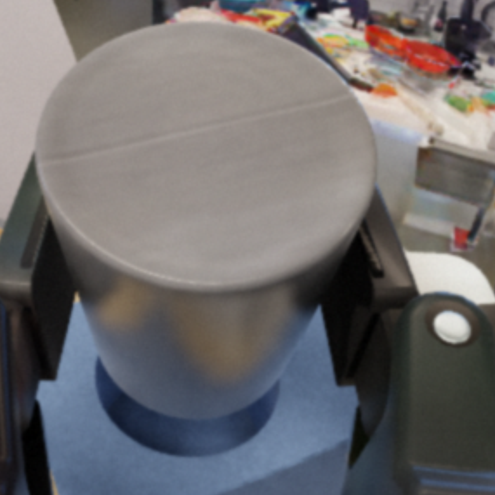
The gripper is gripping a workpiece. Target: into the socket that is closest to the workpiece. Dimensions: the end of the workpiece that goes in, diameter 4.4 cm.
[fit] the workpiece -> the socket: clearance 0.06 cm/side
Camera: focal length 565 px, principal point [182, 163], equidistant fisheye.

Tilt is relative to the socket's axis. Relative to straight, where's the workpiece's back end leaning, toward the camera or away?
It's leaning toward the camera.
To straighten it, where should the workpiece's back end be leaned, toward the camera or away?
It should be leaned away from the camera.
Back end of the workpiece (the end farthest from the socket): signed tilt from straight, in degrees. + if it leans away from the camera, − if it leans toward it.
-18°
